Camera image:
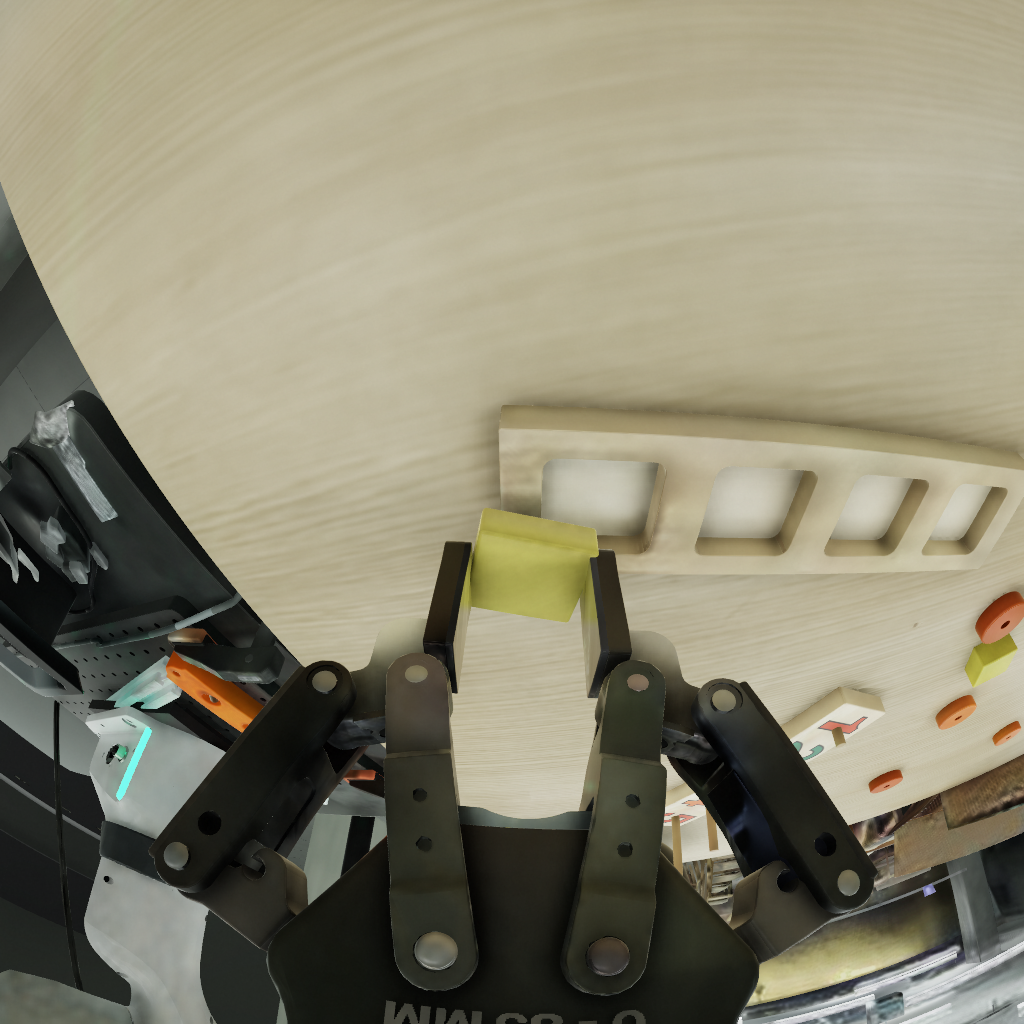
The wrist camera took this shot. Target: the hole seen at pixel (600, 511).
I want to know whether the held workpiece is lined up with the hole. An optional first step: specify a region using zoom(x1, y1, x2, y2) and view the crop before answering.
zoom(260, 320, 740, 800)
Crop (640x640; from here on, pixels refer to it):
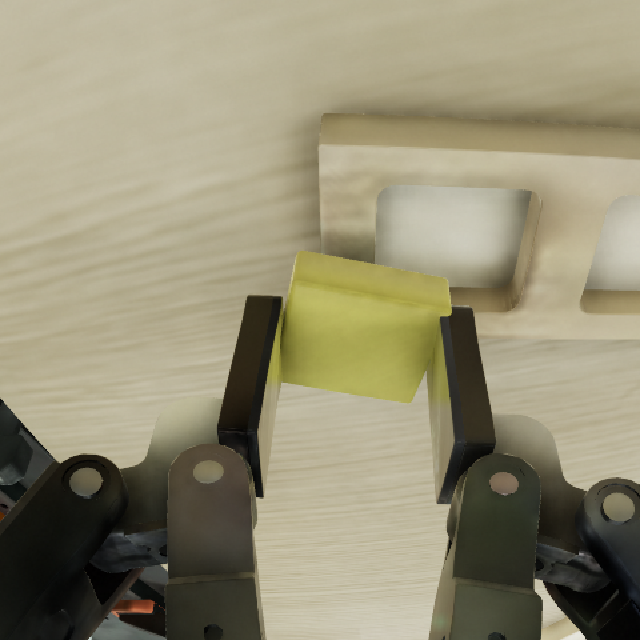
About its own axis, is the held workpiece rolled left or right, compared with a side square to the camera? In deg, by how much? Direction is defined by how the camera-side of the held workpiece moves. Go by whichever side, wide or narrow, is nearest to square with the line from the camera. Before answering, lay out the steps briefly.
Across its leading end, its midline runs from (286, 299) to (428, 326)
Square to the camera, that would run from (285, 310) to (431, 315)
So it's rolled about 12° right
Final answer: Right, 12°
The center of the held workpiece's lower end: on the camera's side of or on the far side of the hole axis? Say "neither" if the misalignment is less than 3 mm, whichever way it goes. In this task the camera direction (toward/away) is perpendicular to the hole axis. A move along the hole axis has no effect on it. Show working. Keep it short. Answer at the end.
Leading end at (358, 313), hole at (453, 254)
Gap along the axis ≈ 11.7 mm
Pushed straight in, it lands at (359, 277)
Its miss has a component of 17.6 px away from the camera
Scale that way ≈ 3.38 px/mm
Offset = 17.6 / 3.38 = 5.2 mm
Final answer: Far side
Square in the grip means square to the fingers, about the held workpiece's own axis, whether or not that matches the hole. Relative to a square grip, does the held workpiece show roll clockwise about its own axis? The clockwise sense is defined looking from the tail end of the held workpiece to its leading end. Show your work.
Across its leading end, its midline runs from (286, 299) to (428, 326)
Square in the fingers, that would run from (285, 309) to (431, 317)
So it's rolled about 10° clockwise
Final answer: Yes
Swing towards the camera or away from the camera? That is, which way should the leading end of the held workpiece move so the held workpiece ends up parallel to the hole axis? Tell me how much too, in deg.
Towards, 1°
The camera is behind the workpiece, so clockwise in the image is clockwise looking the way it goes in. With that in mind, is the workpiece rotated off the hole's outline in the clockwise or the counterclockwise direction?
It's rotated off in the clockwise direction.
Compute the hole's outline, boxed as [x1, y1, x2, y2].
[371, 184, 545, 314]
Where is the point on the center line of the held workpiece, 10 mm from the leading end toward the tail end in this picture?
(357, 346)
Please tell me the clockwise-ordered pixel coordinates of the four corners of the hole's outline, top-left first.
(377, 184), (545, 190), (517, 314), (371, 311)
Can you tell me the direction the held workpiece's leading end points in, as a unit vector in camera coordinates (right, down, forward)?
[0.05, -0.62, 0.78]
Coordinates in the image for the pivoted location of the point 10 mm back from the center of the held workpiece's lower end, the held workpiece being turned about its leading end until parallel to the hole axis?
(357, 347)
